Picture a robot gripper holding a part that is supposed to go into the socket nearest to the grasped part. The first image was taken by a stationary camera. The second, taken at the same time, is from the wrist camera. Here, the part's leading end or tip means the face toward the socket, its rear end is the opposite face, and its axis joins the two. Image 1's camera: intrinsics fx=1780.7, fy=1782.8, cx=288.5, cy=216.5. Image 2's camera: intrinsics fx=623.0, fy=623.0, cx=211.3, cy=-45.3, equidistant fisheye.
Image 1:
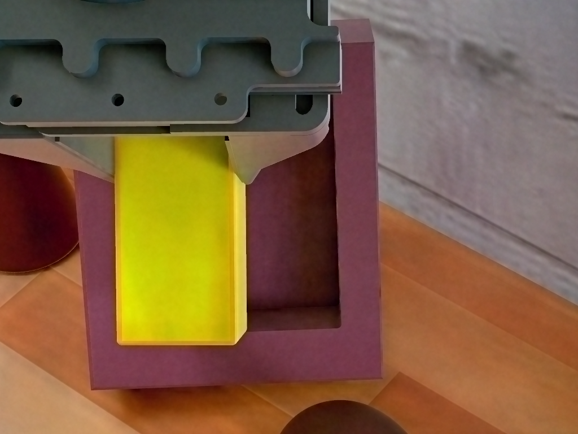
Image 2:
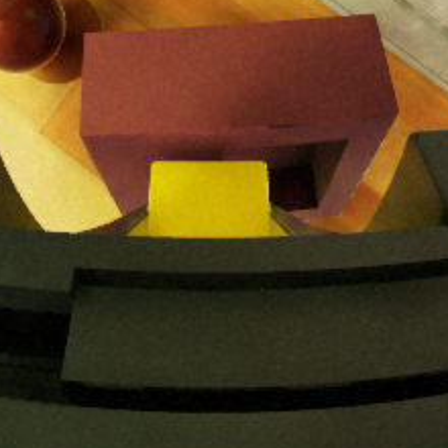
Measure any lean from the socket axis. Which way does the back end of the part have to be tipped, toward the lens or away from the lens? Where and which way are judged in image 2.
Away from the lens

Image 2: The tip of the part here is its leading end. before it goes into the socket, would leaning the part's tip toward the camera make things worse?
no

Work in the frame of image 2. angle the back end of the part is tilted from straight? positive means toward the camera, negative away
+15°

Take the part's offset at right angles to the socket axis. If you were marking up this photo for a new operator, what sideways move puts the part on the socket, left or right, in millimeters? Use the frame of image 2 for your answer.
Right, 20.8 mm

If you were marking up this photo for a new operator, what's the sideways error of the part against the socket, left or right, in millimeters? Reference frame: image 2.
Left, 20.8 mm

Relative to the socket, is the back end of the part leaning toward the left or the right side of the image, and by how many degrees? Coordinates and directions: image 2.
Toward the left side, 3 degrees

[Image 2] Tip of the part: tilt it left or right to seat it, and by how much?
Left by 3°

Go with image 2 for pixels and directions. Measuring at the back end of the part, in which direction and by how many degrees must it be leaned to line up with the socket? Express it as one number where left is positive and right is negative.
-3°

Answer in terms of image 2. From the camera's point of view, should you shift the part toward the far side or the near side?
The far side
